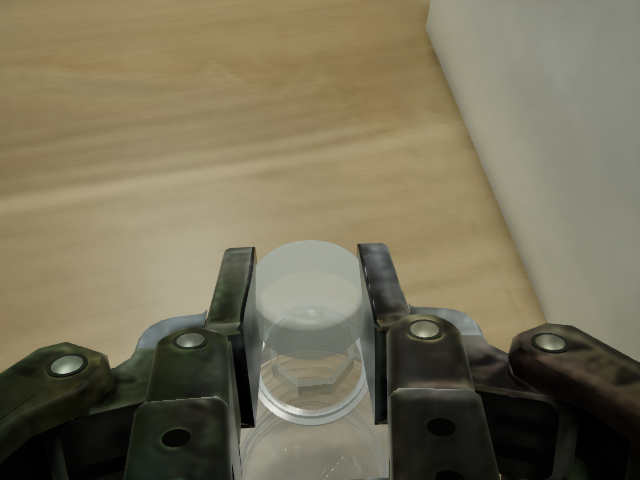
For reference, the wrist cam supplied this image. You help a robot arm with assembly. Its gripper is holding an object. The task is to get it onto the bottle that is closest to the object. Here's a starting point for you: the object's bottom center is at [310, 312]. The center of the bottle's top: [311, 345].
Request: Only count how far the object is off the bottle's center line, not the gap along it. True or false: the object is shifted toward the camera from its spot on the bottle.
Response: False
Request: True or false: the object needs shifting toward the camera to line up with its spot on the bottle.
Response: True
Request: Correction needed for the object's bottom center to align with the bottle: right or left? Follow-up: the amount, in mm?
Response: 0 mm
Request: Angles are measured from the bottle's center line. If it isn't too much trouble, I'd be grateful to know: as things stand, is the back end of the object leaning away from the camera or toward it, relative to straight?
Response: Away
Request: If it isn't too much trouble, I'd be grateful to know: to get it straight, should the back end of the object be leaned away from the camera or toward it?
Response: Toward
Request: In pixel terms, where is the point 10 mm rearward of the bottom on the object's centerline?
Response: [308, 282]
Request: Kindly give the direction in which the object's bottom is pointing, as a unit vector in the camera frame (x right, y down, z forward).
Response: [0.03, 0.72, 0.70]
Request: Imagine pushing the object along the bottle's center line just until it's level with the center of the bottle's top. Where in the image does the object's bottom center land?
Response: [310, 325]
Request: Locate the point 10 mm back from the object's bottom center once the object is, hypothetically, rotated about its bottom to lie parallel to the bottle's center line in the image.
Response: [310, 293]
